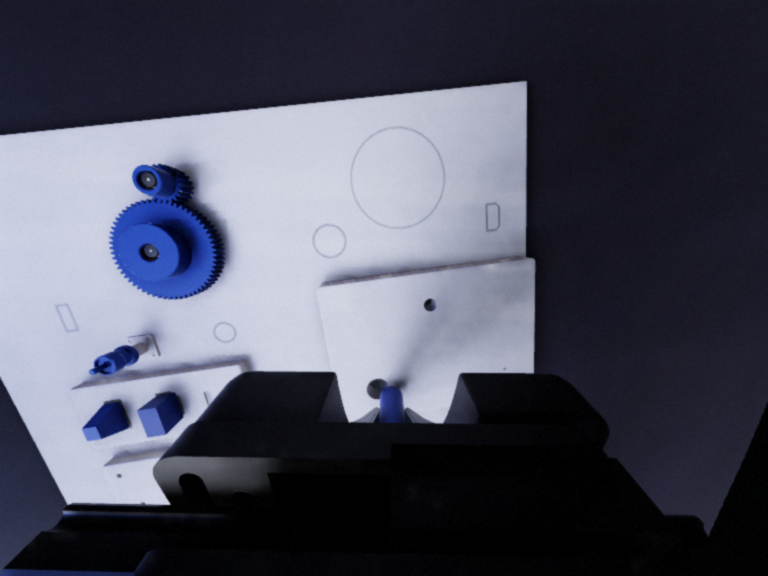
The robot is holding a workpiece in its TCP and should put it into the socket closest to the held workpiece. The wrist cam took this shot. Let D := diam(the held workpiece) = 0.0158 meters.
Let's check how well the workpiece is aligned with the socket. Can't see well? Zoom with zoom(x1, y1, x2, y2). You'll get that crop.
zoom(340, 330, 440, 430)
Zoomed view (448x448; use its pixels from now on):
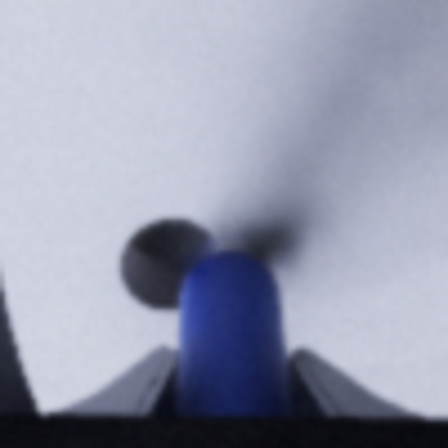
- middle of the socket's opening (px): (172, 265)
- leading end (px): (230, 297)
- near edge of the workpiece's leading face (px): (225, 249)
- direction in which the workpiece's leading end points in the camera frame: [0.02, -0.05, 1.00]
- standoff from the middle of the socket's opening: 6.4 mm
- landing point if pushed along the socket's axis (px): (226, 272)

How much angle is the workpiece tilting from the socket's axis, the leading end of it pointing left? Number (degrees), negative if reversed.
-4

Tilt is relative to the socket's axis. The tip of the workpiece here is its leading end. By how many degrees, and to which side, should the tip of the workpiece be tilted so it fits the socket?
4° to the left

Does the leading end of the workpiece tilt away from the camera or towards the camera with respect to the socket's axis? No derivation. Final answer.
away

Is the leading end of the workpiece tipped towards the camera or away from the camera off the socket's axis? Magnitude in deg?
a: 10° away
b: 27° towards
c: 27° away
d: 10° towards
a

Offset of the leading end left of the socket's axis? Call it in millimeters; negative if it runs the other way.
-8.8

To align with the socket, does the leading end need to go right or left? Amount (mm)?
left, 8.8 mm

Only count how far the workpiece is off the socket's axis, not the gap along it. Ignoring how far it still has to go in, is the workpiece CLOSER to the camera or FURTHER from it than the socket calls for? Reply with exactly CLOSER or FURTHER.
FURTHER
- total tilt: 11°
